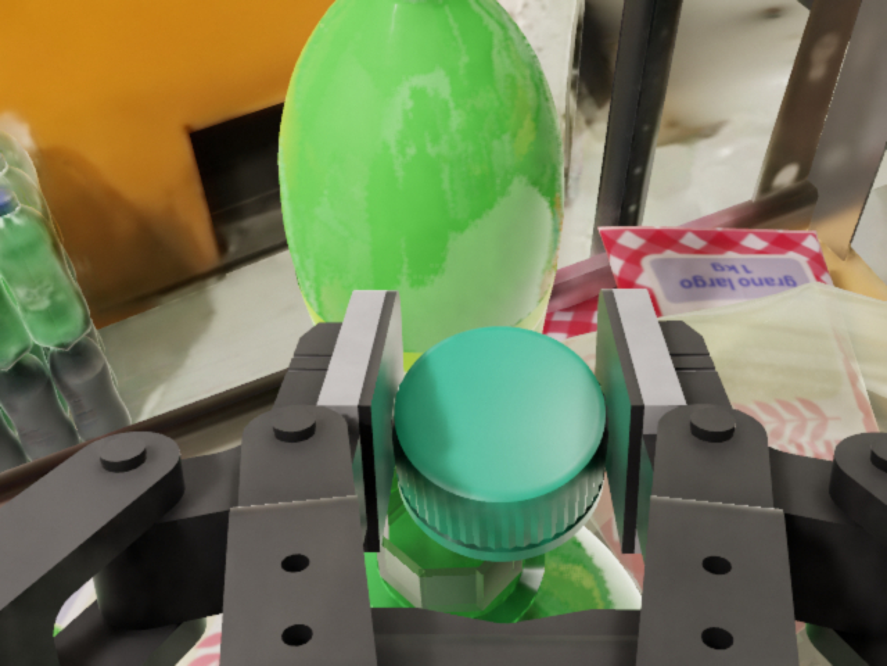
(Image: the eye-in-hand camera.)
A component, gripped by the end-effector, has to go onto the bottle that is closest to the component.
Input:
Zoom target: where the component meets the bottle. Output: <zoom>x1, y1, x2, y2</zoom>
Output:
<zoom>280, 236, 710, 666</zoom>
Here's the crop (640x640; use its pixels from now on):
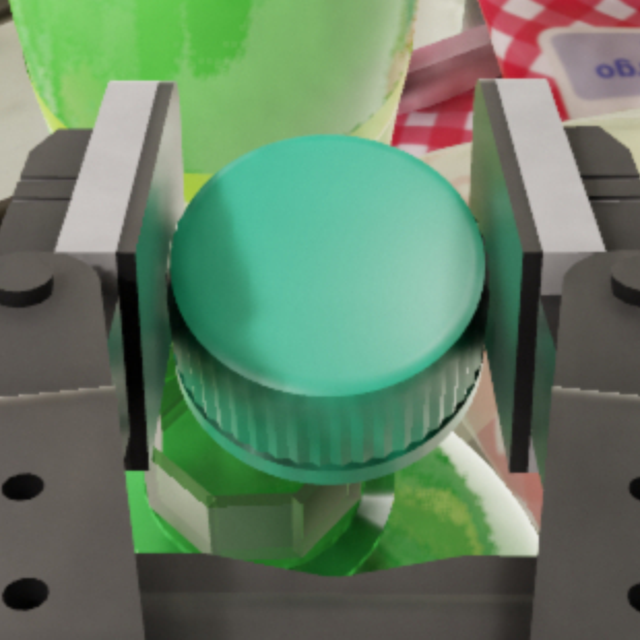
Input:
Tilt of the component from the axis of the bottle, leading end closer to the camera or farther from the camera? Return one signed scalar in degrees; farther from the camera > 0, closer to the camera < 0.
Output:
3
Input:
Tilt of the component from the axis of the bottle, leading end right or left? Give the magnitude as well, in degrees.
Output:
Right, 1°
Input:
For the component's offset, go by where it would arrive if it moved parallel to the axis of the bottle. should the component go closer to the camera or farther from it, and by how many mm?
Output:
farther from the camera, 2.0 mm
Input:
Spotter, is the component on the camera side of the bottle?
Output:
Yes
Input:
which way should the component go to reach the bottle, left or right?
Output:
left
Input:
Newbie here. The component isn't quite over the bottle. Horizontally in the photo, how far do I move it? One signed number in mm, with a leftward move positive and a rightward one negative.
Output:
+8.3 mm
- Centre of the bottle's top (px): (250, 406)
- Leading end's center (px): (327, 343)
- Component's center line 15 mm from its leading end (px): (326, 261)
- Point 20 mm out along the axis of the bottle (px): (245, 301)
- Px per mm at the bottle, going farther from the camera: 7.8
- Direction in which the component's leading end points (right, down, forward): [0.05, 0.62, 0.79]
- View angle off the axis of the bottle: 31°
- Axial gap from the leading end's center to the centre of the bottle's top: 15.3 mm
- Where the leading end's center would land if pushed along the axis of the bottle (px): (326, 421)
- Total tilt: 3°
